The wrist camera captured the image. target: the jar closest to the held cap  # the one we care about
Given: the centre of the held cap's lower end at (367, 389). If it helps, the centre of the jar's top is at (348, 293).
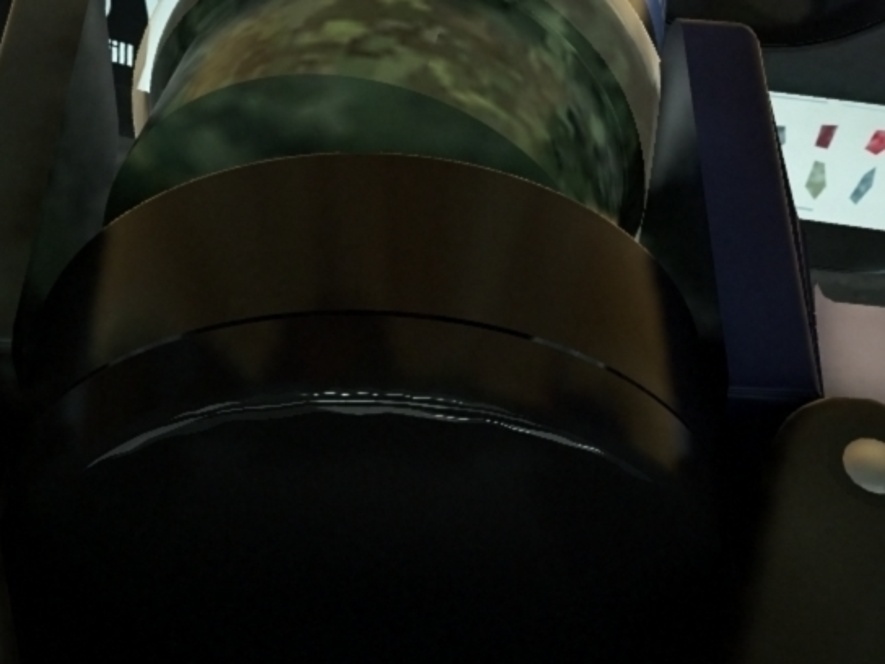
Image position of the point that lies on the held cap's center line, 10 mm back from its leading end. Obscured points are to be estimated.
(364, 501)
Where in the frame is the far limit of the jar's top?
(299, 458)
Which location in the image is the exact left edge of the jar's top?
(102, 216)
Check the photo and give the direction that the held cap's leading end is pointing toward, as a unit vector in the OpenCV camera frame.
[0.02, -0.74, 0.68]
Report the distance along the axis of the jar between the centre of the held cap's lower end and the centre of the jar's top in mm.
9.8 mm
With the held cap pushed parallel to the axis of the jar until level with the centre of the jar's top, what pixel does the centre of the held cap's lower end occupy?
(391, 305)
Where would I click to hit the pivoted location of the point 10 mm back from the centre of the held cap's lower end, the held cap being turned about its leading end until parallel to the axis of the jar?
(338, 487)
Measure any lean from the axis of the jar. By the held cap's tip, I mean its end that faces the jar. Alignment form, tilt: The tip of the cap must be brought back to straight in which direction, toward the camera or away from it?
The tip must be brought back 5° away from the camera.
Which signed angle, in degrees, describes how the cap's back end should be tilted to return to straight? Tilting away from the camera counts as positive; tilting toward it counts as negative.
-5°
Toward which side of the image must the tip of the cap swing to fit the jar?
Right
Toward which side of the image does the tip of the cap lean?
Left
